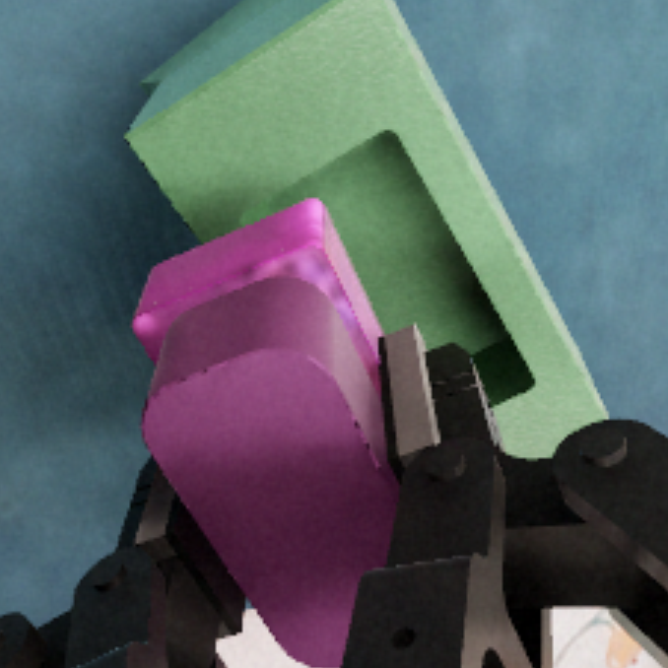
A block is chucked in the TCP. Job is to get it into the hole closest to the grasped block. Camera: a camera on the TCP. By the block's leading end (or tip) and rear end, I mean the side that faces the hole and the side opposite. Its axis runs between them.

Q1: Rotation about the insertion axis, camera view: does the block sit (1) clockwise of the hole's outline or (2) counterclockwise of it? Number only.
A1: 1
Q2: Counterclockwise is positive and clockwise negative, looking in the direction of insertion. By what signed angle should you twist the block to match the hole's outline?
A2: +7°
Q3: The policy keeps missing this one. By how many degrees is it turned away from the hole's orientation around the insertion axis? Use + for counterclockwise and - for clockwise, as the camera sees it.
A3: -7°
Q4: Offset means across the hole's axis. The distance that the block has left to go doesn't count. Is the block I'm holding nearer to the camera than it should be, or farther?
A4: It's farther than it should be.
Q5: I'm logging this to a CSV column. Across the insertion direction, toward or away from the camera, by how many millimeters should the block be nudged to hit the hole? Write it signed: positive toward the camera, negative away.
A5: 1.1
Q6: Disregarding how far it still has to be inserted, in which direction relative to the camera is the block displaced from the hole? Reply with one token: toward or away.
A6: away
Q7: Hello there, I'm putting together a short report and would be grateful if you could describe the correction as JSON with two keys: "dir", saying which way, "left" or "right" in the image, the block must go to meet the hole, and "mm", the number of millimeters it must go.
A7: {"dir": "right", "mm": 17.0}
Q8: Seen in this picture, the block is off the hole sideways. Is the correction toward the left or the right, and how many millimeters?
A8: Toward the right, 17.0 mm
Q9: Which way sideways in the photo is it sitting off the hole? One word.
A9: left
